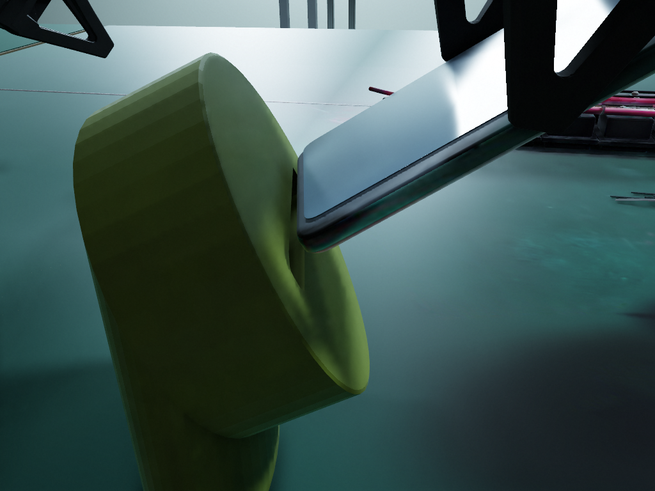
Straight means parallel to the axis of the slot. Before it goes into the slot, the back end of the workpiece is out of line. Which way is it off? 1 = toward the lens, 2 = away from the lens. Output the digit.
1

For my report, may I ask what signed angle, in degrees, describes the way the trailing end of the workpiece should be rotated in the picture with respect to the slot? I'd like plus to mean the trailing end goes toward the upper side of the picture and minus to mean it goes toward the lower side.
-5.1°

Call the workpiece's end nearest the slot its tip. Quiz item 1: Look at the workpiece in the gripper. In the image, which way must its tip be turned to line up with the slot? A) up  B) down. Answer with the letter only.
A

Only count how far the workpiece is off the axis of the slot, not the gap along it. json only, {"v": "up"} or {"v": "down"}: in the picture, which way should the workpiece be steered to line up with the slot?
{"v": "down"}

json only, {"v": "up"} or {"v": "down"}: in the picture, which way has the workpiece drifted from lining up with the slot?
{"v": "up"}
